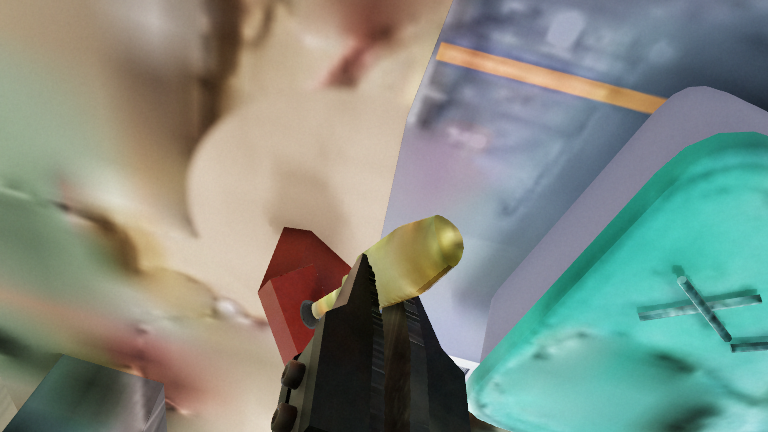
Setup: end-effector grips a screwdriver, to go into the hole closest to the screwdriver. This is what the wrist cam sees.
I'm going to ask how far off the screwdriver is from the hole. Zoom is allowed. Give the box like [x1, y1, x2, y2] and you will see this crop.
[250, 270, 350, 370]
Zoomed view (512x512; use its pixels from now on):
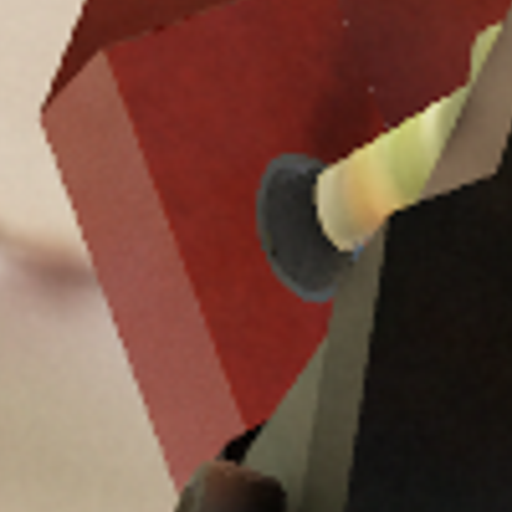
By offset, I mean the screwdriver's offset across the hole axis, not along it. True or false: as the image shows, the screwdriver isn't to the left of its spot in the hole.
True
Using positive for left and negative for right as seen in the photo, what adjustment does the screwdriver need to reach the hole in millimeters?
+1.9 mm
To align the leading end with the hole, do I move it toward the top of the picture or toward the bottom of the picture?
down
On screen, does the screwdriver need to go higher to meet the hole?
No
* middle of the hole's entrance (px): (309, 225)
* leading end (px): (338, 210)
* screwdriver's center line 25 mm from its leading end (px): (417, 171)
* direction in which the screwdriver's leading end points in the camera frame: [-0.34, 0.27, 0.90]
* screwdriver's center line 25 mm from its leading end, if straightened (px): (413, 178)
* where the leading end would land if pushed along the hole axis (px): (333, 212)
